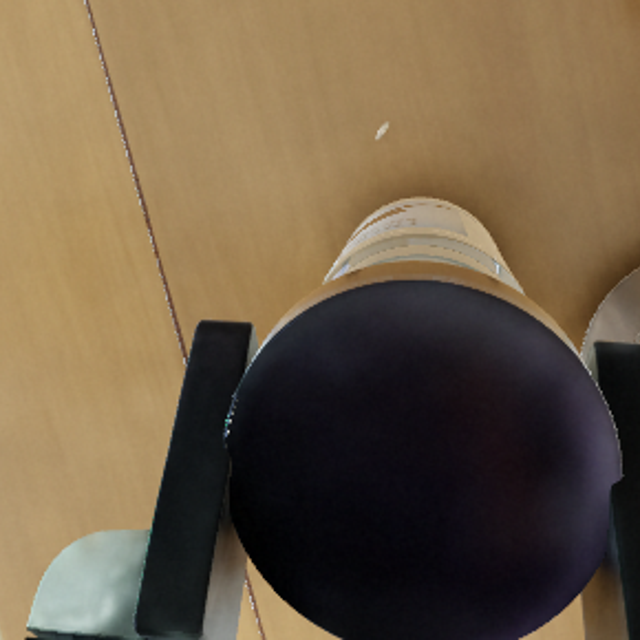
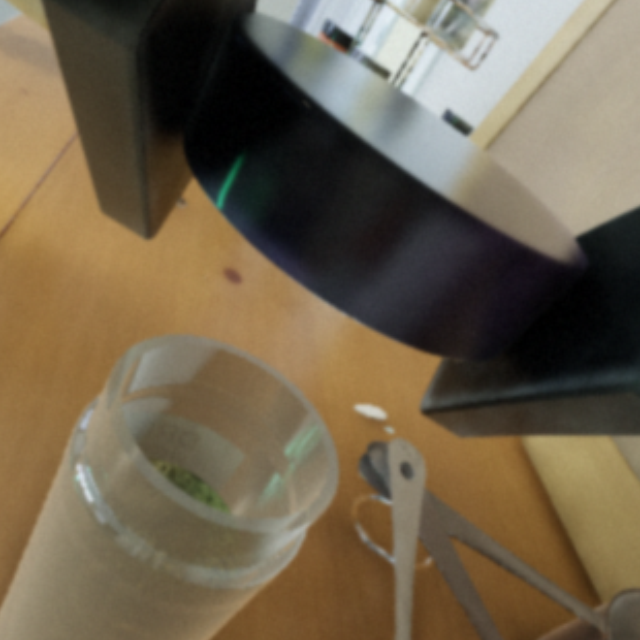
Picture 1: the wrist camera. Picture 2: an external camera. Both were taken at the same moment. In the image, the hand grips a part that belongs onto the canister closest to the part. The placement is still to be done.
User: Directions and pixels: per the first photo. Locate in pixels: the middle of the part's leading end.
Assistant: (415, 435)

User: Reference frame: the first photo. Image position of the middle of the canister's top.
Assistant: (419, 370)

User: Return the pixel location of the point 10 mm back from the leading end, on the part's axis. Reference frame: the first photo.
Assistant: (415, 469)

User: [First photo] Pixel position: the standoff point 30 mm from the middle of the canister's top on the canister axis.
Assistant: (418, 439)

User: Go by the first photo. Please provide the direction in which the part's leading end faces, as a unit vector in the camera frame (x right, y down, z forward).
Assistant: [0.14, -0.13, 0.98]

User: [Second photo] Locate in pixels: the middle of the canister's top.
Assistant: (232, 421)

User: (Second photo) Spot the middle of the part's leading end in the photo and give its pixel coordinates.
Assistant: (356, 229)

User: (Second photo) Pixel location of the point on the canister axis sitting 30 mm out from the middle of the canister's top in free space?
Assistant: (340, 260)

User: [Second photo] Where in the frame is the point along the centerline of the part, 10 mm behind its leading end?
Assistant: (409, 150)

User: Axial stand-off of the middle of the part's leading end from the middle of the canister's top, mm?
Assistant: 33.6 mm

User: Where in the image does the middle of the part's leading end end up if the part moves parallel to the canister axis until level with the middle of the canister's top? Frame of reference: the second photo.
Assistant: (233, 413)

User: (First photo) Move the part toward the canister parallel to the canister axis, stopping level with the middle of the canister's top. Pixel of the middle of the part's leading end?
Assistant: (417, 359)

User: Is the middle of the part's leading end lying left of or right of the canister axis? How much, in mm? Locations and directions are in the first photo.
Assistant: 0.3 mm left

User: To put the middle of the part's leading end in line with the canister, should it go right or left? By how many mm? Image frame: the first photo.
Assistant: 0.3 mm right

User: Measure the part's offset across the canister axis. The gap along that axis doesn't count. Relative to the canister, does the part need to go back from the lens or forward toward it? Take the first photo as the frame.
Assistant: Back from the lens, 1.9 mm.

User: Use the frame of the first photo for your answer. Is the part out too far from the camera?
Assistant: No
